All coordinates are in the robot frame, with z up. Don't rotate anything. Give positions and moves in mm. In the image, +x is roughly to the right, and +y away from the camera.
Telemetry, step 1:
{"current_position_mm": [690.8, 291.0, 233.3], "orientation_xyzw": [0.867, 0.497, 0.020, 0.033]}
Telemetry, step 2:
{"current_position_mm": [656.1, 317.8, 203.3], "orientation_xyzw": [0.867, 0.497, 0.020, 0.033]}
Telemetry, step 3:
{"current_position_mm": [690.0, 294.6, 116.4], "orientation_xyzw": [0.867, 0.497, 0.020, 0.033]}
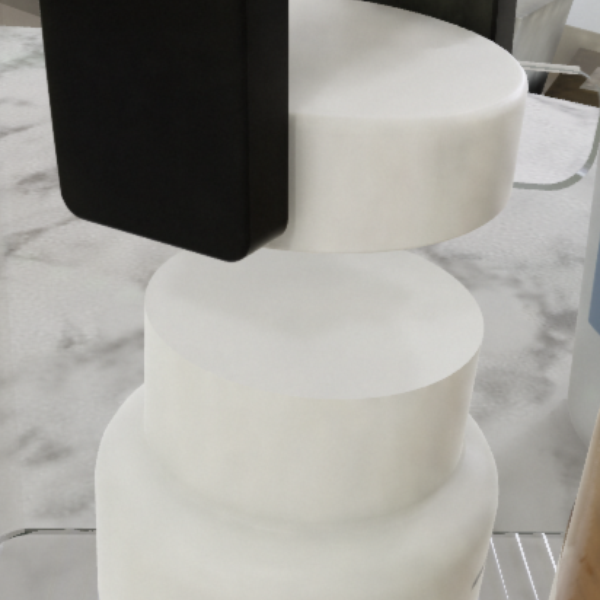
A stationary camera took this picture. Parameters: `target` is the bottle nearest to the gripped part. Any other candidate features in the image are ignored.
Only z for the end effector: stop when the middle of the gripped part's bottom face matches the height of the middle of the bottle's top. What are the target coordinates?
[690.0, 294.6, 99.4]
